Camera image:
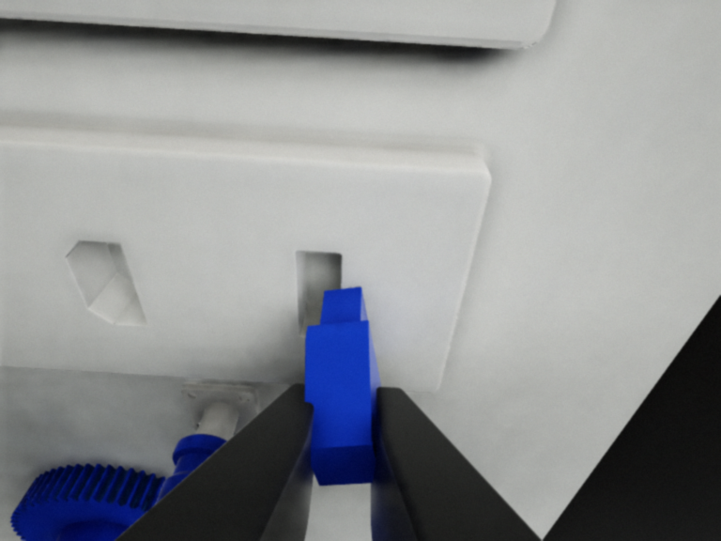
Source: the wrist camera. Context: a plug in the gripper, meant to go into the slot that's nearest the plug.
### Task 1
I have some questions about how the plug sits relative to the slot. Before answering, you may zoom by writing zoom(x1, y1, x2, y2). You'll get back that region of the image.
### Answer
zoom(180, 150, 550, 520)
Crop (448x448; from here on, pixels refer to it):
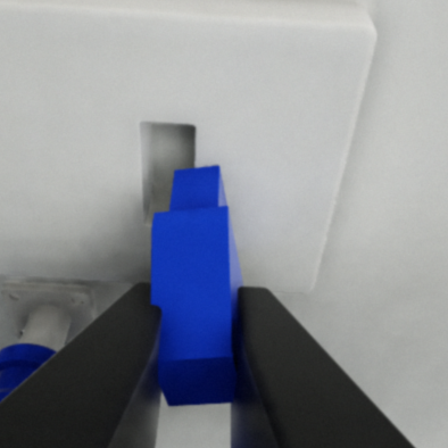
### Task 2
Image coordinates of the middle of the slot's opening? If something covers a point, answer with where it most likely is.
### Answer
(167, 179)
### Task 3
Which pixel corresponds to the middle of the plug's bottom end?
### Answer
(207, 214)
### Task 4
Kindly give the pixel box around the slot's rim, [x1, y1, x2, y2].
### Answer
[138, 122, 195, 228]
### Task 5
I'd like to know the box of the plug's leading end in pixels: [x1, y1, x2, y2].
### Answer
[174, 165, 236, 256]
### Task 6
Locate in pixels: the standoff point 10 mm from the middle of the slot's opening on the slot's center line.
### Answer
(158, 230)
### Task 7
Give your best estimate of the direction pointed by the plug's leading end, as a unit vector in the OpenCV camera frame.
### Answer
[0.02, -0.61, 0.80]
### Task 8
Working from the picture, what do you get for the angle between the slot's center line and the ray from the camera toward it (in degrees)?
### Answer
41
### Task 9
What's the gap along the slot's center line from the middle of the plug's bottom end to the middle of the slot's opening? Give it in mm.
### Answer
0.5 mm
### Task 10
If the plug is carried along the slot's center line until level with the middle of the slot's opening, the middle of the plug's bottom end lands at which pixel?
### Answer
(207, 212)
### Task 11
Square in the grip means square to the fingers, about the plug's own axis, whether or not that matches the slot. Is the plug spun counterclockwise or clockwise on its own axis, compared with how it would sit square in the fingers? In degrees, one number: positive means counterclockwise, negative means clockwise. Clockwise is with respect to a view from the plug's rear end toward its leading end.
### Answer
12
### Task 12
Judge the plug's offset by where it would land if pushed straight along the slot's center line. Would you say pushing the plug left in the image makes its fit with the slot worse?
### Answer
No
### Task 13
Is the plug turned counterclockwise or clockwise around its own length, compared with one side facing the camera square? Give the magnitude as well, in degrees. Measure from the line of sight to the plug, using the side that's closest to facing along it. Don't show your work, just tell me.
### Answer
12 degrees counterclockwise
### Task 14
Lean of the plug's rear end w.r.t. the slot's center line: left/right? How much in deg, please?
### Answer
1 degree right
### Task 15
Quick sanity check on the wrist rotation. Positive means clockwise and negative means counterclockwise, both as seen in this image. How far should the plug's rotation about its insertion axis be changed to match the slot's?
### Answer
12°
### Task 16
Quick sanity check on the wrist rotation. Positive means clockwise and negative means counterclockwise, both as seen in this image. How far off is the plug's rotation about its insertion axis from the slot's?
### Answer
-12°
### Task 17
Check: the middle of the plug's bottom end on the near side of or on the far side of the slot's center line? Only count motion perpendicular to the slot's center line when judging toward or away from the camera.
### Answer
far side
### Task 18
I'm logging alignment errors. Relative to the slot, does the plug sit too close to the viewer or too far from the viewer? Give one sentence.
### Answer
It sits too far from the viewer.
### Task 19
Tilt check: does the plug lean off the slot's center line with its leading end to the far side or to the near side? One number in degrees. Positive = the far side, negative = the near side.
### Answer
0
